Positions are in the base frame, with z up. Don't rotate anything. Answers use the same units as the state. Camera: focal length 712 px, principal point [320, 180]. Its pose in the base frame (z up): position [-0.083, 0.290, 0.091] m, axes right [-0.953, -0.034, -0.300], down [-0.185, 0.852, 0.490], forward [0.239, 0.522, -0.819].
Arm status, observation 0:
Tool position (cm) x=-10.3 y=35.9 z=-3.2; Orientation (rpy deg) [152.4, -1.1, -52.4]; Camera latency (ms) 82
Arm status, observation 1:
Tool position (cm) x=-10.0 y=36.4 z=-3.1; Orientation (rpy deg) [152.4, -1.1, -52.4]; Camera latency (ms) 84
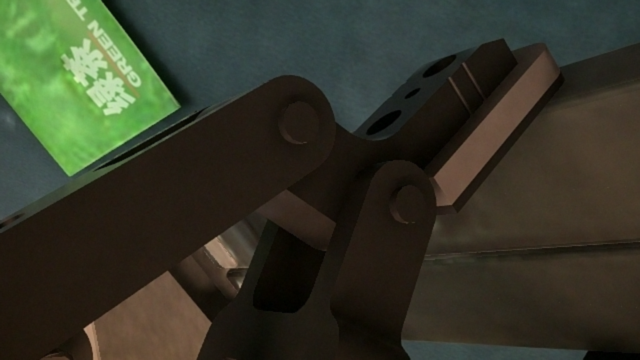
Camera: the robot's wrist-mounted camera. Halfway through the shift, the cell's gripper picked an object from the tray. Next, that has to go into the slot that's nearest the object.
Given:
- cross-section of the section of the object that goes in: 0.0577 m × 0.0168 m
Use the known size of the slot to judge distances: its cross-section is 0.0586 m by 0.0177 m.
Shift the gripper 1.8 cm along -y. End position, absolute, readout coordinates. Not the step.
x=-10.0 y=34.6 z=-3.1
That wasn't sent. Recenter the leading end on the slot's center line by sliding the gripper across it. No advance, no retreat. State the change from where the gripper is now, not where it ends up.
x=-0.2 y=0.4 z=0.2
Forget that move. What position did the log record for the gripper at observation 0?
x=-10.3 y=35.9 z=-3.2
